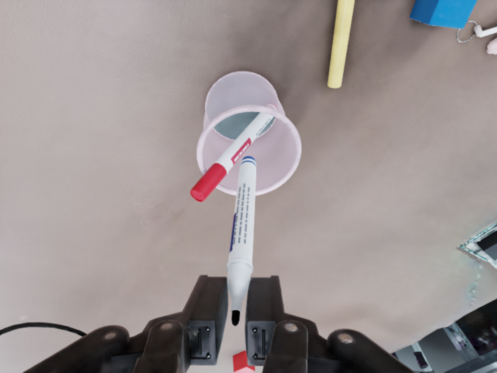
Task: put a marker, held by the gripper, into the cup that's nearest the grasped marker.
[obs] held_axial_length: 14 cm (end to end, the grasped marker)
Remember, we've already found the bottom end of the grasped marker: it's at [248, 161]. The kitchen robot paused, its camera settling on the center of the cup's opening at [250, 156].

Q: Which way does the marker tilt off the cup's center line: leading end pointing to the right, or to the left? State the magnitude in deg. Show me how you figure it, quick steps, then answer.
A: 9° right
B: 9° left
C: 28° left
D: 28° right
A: Leading end at [248, 161]
50 mm back along its center line: [245, 201]
If it were straight, that would be at [255, 200]
The difference has a component of 10.3 px to the left
At about 1.4 px/mm, that's 10.3 / 1.4 = 7.4 mm
Its back end leans asin(7.4 / 50) = 9° that way, so its leading end points to the right
So: A

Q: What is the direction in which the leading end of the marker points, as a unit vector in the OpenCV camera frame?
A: [0.05, -0.63, 0.77]

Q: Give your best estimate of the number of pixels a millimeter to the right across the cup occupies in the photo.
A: 1.2

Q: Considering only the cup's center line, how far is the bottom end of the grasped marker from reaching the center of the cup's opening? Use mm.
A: 3.8 mm

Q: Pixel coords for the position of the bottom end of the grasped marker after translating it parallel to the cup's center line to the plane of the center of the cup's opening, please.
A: [248, 159]

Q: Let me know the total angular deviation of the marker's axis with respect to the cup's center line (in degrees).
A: 8°
